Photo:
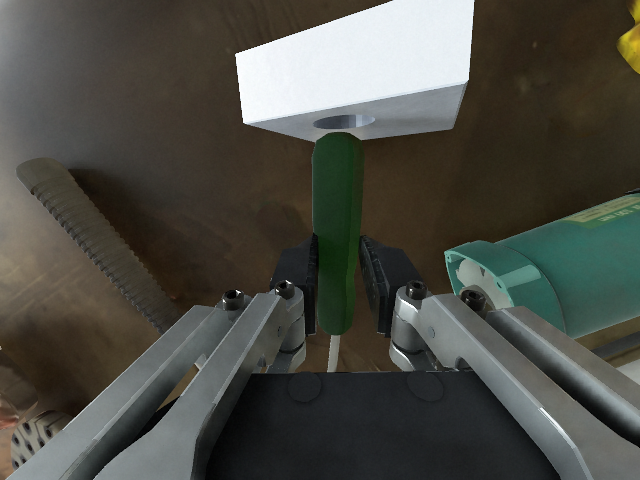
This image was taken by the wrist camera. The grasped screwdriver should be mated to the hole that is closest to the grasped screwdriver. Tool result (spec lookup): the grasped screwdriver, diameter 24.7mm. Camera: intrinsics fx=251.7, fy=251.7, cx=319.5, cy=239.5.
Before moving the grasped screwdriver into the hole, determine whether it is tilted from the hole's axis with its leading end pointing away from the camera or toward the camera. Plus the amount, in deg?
Away, 3 degrees

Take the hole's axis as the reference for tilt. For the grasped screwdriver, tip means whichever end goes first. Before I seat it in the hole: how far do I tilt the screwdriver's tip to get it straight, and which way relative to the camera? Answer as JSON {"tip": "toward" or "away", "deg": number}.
{"tip": "toward", "deg": 3}

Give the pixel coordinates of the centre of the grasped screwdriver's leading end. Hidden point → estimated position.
(339, 134)

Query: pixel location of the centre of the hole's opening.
(343, 122)

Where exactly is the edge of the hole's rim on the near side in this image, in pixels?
(343, 114)

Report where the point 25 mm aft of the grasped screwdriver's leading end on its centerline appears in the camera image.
(337, 189)

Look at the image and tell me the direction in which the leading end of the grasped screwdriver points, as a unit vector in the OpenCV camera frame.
[0.03, -0.98, -0.18]

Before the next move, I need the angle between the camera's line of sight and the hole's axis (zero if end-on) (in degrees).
78 degrees

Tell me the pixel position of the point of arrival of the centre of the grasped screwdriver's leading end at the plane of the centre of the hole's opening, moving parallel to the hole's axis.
(338, 123)
